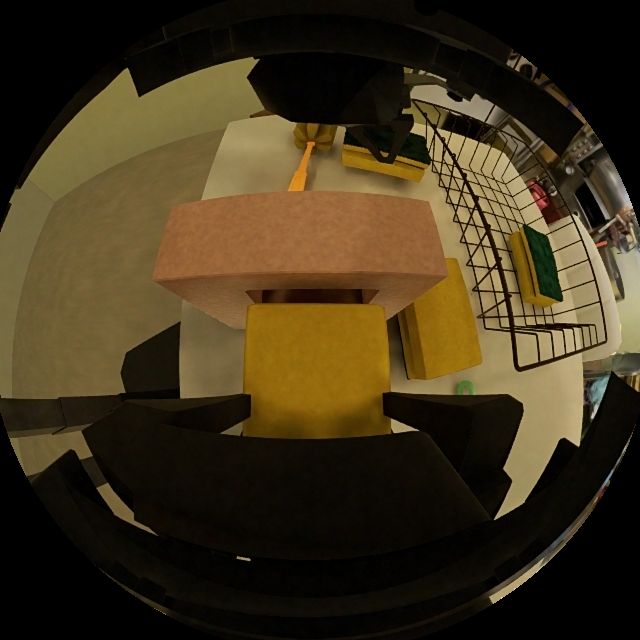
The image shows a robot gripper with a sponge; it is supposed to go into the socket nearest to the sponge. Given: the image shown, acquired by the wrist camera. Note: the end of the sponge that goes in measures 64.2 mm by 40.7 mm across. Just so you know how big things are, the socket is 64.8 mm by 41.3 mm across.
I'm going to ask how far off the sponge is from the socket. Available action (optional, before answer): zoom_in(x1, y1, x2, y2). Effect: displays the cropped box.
zoom_in(110, 250, 390, 530)
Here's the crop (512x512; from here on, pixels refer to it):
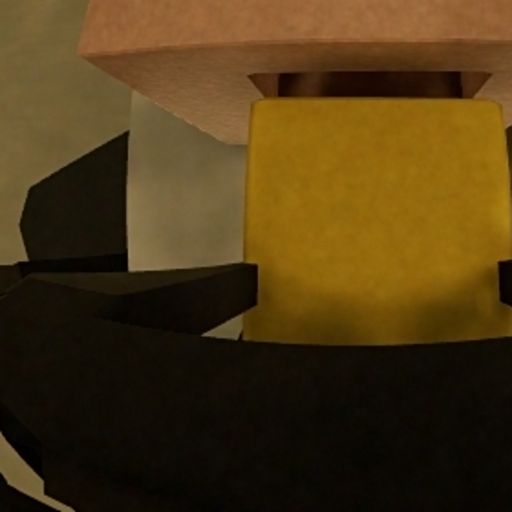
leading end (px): [376, 118]
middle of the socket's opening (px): [369, 94]
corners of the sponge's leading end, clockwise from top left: [251, 94], [500, 94], [467, 136], [282, 136]
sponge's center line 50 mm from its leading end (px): [377, 295]
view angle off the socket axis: 73 degrees
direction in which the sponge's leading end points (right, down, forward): [-0.01, -0.96, 0.29]
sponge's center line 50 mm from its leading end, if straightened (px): [378, 293]
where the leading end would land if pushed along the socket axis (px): [375, 93]
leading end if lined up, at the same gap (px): [370, 120]
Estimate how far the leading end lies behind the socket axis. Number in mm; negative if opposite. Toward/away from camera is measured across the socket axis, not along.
-2
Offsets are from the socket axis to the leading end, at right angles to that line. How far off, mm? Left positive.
-2 mm
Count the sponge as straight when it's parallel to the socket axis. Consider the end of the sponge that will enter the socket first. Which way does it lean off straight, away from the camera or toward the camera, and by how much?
Away from the camera, 4°
